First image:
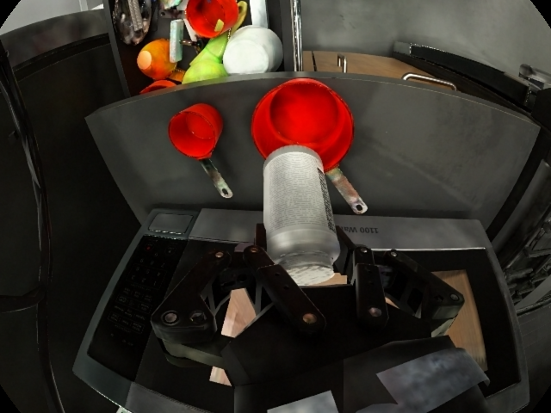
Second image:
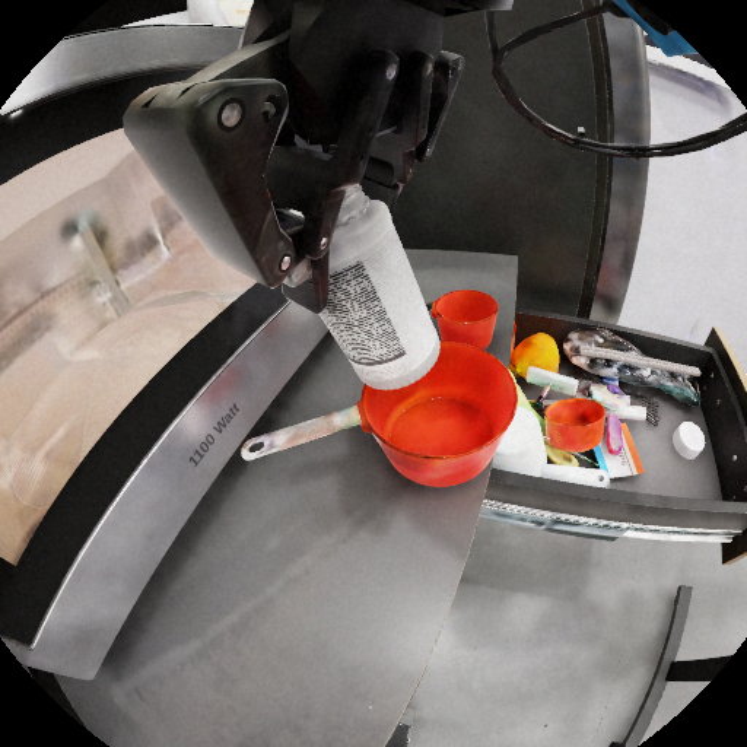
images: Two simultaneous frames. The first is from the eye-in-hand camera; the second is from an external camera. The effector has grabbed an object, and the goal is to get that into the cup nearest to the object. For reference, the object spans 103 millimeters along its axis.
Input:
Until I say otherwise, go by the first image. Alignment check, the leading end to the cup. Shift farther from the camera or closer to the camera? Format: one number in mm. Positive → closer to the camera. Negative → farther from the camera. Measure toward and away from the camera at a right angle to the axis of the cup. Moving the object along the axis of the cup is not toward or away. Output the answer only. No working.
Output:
27.2
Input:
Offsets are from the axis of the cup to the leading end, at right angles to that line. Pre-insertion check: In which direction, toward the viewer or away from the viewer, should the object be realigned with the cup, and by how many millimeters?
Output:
Toward the viewer, 27.2 mm
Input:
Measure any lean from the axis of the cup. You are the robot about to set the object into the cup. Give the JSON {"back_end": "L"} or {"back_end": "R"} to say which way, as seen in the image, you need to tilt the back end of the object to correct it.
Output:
{"back_end": "L"}
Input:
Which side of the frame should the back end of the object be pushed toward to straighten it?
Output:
Left
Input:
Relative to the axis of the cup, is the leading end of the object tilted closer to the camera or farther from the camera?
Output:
closer
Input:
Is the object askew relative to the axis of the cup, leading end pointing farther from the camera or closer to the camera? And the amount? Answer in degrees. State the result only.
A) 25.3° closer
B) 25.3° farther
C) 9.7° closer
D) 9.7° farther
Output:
C
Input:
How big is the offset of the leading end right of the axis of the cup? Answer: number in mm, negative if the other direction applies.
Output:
-5.8
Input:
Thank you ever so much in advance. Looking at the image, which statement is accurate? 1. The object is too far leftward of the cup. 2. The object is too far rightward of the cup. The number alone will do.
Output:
1
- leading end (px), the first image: (292, 165)
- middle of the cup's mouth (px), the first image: (302, 133)
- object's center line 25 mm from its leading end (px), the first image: (295, 186)
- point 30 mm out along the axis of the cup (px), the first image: (301, 149)
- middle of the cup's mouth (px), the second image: (438, 390)
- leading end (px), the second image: (399, 357)
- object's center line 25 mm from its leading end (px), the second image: (383, 327)
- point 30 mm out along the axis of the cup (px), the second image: (436, 351)
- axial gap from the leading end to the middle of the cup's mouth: 13.4 mm
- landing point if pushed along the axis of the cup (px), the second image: (401, 373)
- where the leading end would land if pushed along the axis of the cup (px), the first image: (293, 157)
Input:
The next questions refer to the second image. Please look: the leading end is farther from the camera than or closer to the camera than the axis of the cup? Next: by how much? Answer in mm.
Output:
17.7 mm farther
